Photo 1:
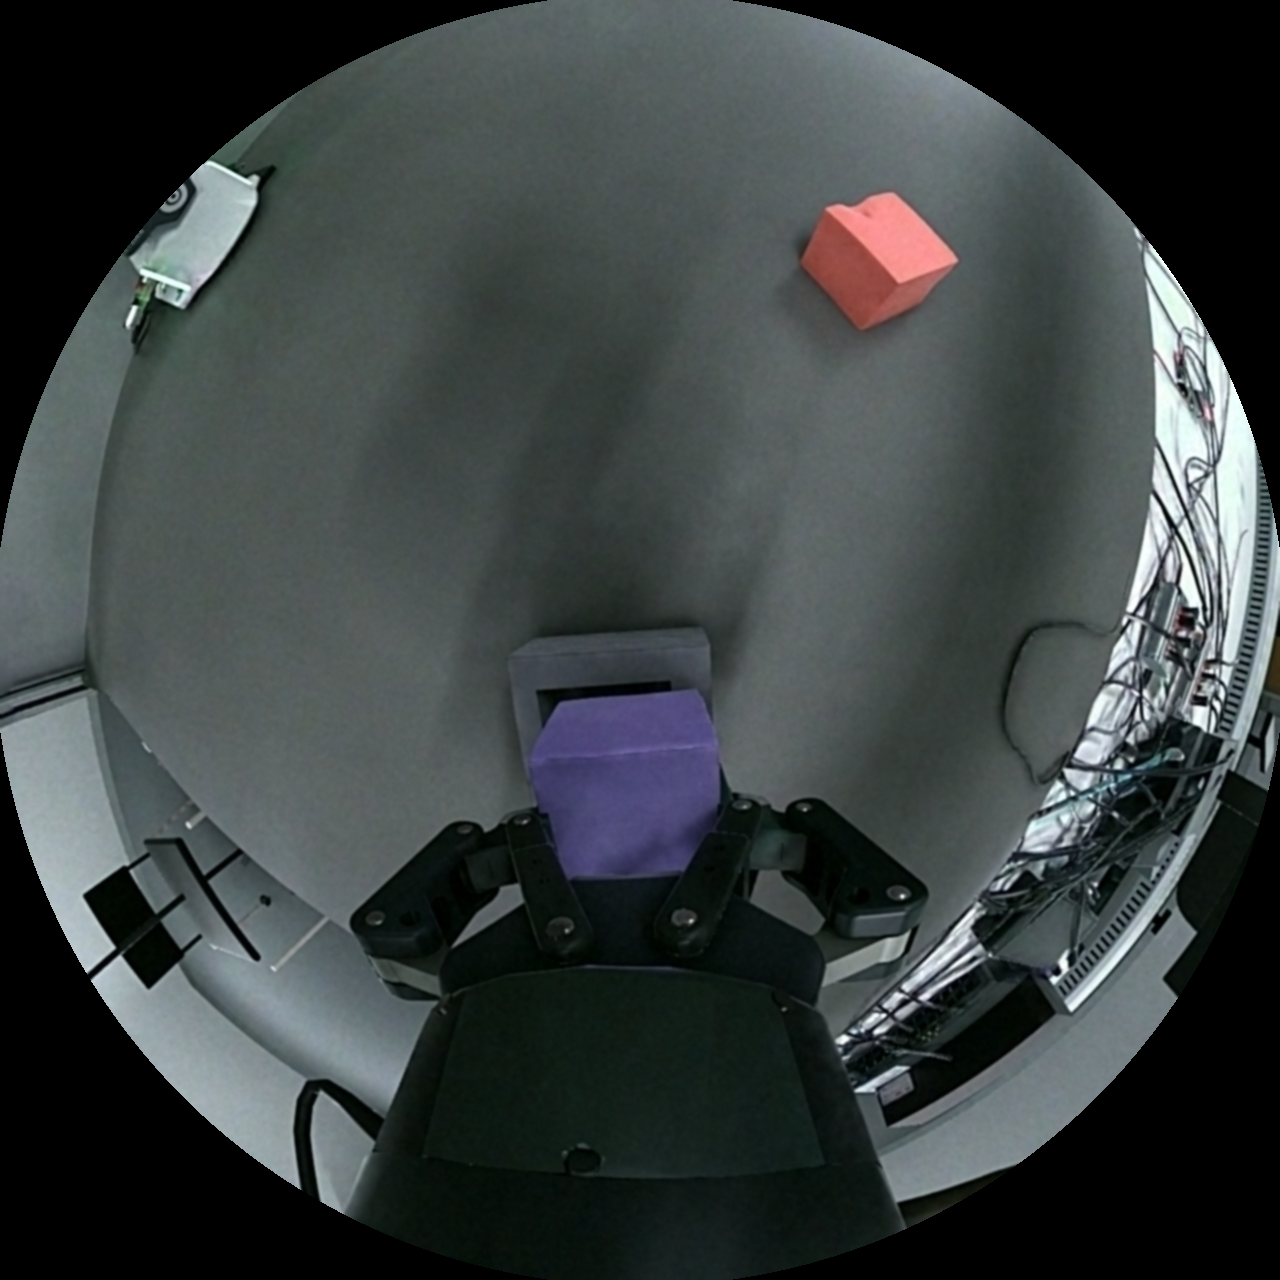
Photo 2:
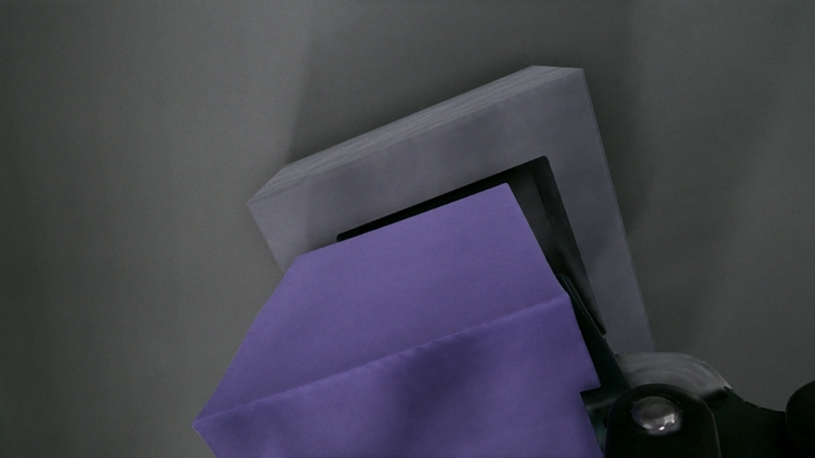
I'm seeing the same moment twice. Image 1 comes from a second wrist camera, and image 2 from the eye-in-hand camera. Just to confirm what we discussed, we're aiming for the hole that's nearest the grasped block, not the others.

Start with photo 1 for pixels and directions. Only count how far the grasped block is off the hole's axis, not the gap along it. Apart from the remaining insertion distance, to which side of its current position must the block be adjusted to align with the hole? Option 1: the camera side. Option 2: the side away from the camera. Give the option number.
2
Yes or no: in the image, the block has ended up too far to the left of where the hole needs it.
No
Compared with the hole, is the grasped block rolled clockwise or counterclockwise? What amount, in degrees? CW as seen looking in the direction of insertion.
0°
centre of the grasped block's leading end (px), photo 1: (632, 753)
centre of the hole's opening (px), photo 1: (609, 746)
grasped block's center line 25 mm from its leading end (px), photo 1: (632, 779)
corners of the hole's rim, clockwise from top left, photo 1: (535, 687), (670, 680), (677, 797), (553, 799)
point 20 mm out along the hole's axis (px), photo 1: (603, 764)
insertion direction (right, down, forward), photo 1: [0.07, -0.19, 0.98]
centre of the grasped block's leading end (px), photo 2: (437, 312)
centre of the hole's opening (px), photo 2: (474, 287)
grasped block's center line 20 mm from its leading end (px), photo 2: (436, 354)
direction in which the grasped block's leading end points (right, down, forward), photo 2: [0.07, -0.34, 0.94]
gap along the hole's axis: 8 mm
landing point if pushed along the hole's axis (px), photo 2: (435, 299)
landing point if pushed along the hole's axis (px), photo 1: (634, 746)
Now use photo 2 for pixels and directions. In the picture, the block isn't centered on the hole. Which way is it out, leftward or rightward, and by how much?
Leftward, 12 mm
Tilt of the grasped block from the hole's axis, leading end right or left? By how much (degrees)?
right, 5°
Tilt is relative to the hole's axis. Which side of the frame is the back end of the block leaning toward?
Left
